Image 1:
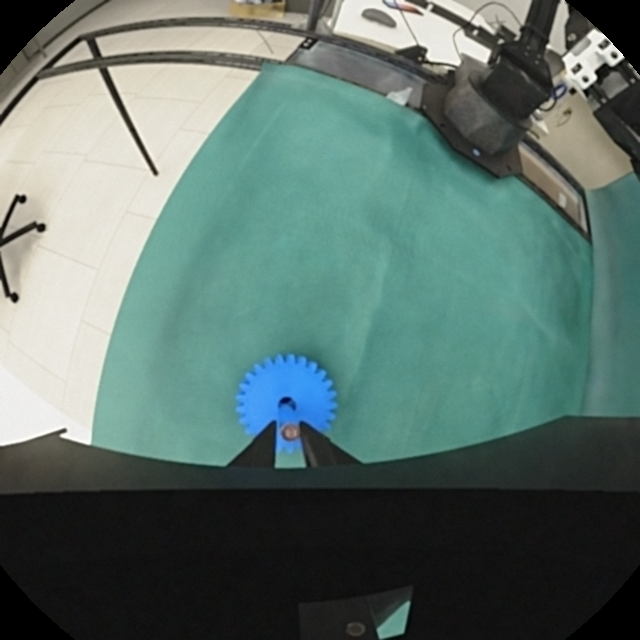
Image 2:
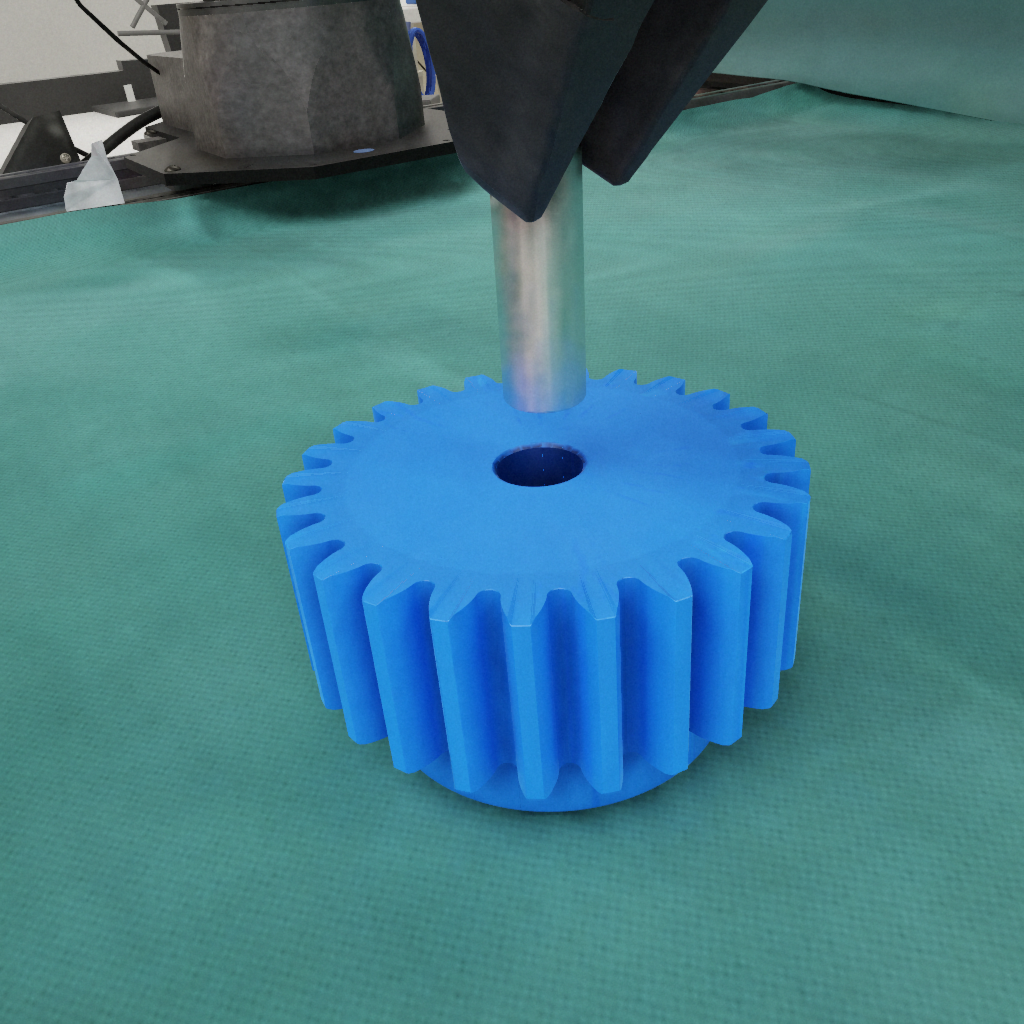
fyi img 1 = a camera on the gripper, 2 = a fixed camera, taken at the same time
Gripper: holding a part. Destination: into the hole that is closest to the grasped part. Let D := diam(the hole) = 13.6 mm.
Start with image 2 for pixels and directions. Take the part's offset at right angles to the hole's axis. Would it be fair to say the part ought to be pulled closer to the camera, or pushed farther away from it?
pushed
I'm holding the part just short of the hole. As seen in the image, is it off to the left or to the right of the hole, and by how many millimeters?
To the right, 1.5 mm
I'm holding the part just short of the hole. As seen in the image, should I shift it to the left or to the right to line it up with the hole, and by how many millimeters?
To the left, 1.5 mm
